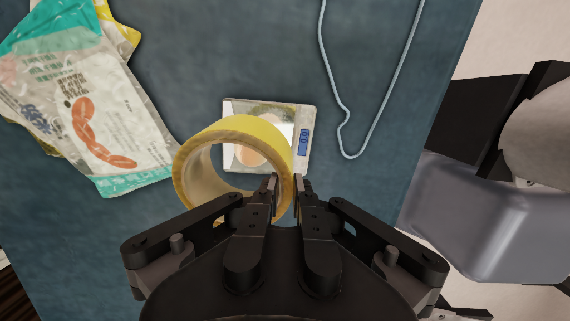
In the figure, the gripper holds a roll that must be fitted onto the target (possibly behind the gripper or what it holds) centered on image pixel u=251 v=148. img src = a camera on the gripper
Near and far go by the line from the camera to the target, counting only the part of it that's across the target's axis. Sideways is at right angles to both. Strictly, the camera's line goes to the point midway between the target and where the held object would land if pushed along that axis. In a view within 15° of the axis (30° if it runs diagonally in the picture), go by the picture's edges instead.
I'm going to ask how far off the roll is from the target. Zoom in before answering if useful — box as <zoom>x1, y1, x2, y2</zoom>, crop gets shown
<zoom>160, 110, 320, 270</zoom>
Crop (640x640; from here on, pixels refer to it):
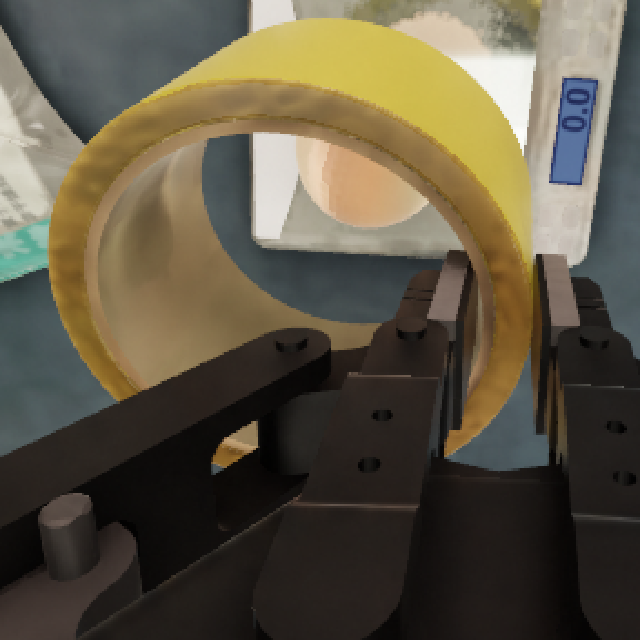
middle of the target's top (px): (368, 156)
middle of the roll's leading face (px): (348, 203)
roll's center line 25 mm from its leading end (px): (324, 249)
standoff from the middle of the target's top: 8 mm
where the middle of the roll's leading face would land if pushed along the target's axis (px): (353, 194)
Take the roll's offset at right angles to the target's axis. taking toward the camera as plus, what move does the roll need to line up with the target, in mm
+12 mm
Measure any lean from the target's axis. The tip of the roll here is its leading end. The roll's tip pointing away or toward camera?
toward
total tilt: 7.5°
